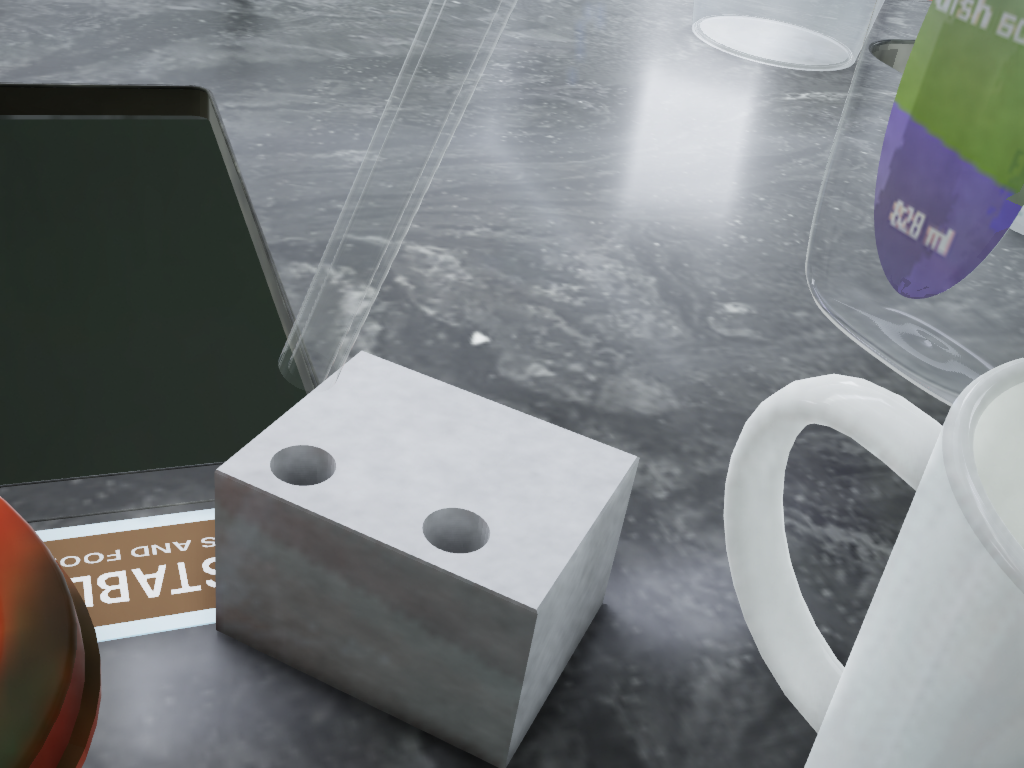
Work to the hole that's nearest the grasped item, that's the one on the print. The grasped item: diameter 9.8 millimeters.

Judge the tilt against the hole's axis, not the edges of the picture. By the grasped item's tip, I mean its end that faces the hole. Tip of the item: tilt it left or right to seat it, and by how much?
Right by 15.6°
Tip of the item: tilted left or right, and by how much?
Left by 15.6°
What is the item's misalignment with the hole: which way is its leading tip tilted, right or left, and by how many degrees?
Left, 15.6 degrees
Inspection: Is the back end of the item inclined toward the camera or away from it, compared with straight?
The back end is inclined 10.4° toward the camera.
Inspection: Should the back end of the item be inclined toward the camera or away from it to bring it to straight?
The back end should be inclined 10.4° away from the camera.
